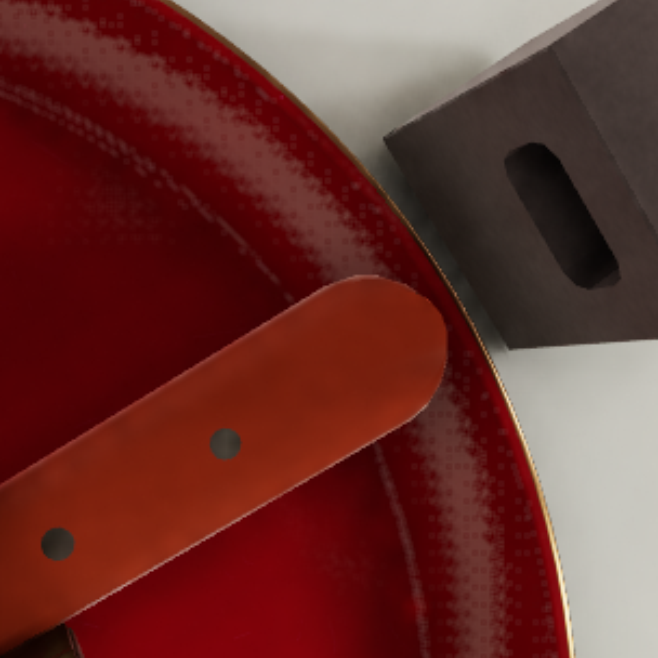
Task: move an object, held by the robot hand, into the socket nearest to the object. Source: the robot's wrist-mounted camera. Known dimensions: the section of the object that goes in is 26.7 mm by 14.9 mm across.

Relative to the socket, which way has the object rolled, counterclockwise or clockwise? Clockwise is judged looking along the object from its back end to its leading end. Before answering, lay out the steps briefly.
Across its leading end, its midline runs from (408, 288) to (441, 348)
Matched to the socket, that would run from (409, 287) to (440, 348)
So it's rolled about 2° counterclockwise
Final answer: counterclockwise

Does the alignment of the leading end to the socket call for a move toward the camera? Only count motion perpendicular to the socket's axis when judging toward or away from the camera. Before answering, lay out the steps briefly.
Leading end at (425, 318), socket at (561, 218)
Gap along the axis ≈ 30.1 mm
Pushed straight in, it lands at (551, 227)
Its miss has a component of 13.4 px away from the camera
Scale that way ≈ 2.93 px/mm
Offset = 13.4 / 2.93 = 4.6 mm
Final answer: yes
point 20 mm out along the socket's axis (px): (476, 279)
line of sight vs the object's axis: 69 deg
